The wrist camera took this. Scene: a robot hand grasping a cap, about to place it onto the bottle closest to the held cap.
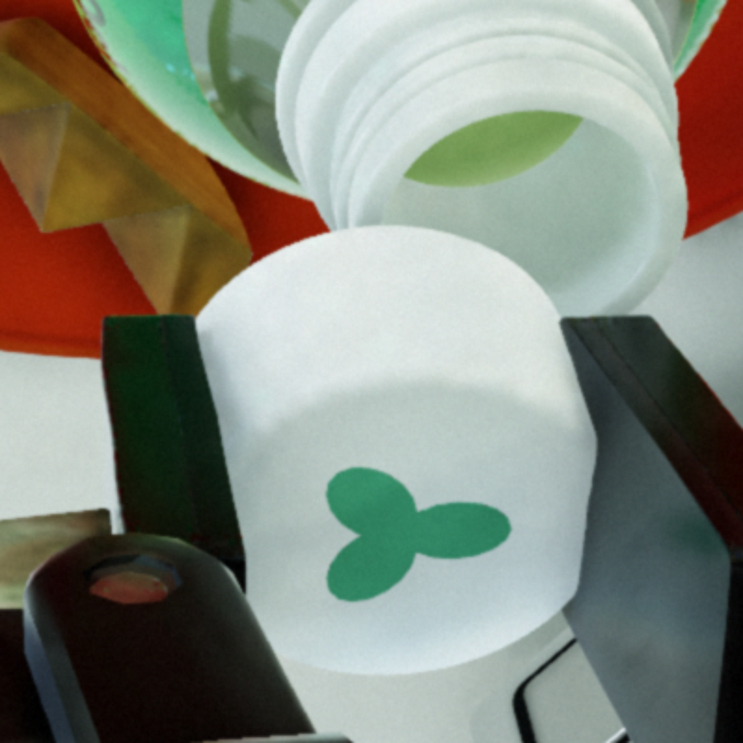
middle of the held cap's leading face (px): (368, 378)
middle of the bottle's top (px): (520, 229)
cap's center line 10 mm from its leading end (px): (389, 470)
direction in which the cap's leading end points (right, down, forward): [-0.02, -0.51, 0.86]
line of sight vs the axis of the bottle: 38°
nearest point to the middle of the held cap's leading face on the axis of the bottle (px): (531, 258)
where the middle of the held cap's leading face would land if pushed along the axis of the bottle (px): (361, 348)
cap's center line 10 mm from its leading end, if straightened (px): (389, 468)
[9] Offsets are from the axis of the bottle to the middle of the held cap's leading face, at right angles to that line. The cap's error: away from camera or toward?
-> Away from the camera.
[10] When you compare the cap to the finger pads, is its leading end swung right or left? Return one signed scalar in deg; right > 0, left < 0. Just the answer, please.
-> 0
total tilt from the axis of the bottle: 1°
